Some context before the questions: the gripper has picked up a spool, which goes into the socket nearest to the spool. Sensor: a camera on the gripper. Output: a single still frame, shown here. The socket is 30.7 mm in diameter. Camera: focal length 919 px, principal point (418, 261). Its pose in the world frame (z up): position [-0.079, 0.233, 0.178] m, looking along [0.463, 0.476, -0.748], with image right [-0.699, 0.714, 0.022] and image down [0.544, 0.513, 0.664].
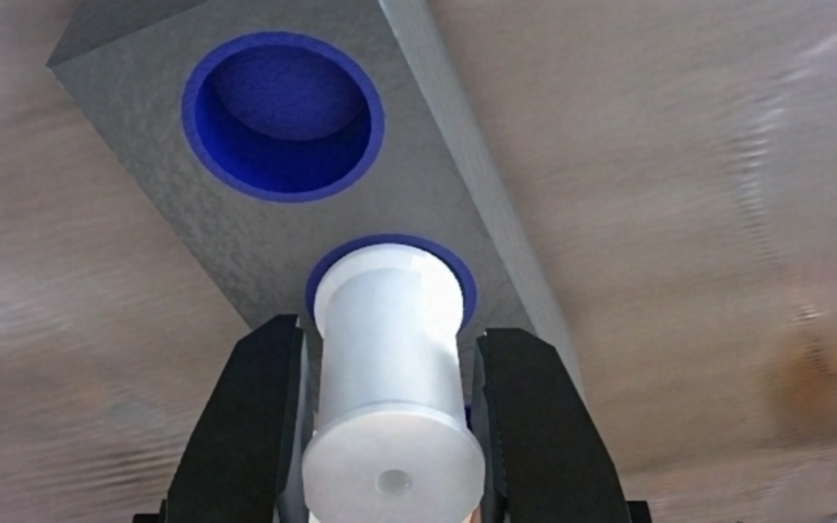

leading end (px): (388, 305)
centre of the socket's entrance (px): (391, 299)
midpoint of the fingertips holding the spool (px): (392, 365)
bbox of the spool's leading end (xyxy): [314, 242, 461, 363]
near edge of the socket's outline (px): (391, 242)
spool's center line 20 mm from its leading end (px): (390, 367)
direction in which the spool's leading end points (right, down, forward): [-0.04, -0.54, 0.84]
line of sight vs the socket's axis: 44°
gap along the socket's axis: 2.4 mm
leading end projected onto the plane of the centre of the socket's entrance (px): (388, 297)
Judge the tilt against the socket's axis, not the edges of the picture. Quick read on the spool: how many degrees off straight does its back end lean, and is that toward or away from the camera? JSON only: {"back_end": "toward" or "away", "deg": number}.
{"back_end": "toward", "deg": 9}
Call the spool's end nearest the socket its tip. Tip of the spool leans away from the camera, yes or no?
Yes
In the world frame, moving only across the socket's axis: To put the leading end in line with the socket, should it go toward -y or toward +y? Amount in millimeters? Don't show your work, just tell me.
0.7 mm +y
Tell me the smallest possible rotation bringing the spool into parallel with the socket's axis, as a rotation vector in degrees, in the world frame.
[-6, 7, 0]
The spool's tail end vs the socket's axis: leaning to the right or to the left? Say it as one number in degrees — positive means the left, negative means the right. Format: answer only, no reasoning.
-1
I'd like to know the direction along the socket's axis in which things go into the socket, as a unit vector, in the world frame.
[0.00, 0.00, -1.00]
